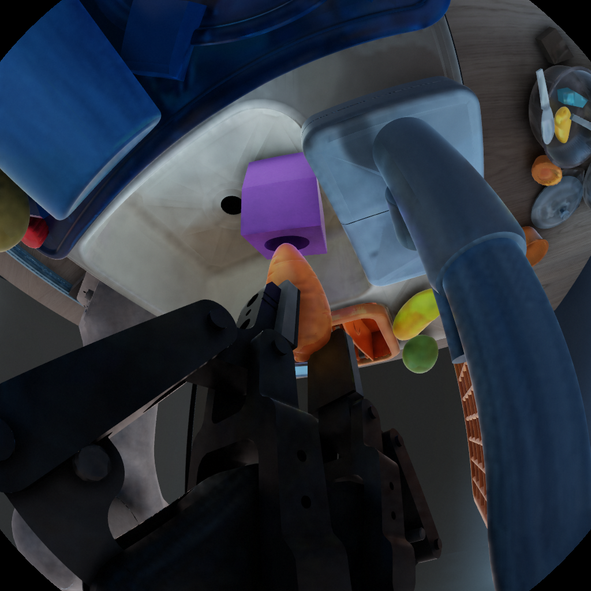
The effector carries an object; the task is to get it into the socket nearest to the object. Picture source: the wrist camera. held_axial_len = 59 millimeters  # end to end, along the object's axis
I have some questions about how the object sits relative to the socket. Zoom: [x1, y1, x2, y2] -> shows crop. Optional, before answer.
[150, 180, 370, 400]
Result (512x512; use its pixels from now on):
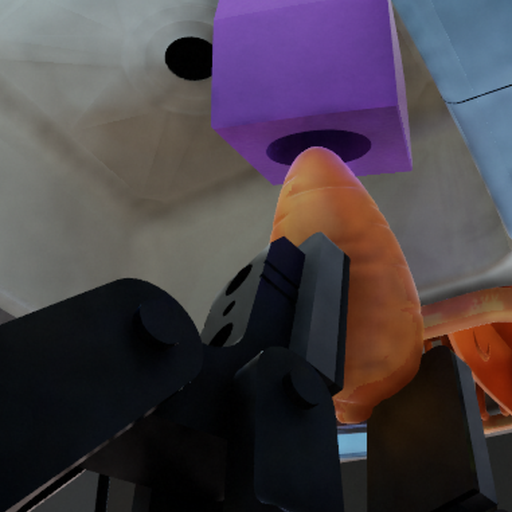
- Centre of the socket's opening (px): (319, 149)
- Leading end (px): (316, 150)
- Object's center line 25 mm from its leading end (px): (333, 257)
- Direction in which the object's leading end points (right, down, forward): [-0.15, -0.95, 0.27]
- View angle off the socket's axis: 70°

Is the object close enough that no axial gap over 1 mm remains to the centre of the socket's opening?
No
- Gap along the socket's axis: 0.006 m
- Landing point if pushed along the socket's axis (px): (315, 123)
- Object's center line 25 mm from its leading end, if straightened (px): (321, 262)

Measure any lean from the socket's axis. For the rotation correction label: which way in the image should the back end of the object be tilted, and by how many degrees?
Left, 6°

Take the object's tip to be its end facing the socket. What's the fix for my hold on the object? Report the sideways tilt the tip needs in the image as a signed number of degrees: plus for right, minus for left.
6°

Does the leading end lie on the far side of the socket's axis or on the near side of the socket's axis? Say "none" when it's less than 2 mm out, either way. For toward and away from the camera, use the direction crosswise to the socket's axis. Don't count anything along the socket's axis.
Near side

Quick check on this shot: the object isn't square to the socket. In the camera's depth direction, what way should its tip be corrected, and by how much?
Toward the camera, 7°

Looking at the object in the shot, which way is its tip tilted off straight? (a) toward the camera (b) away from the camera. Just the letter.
b
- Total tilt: 9°
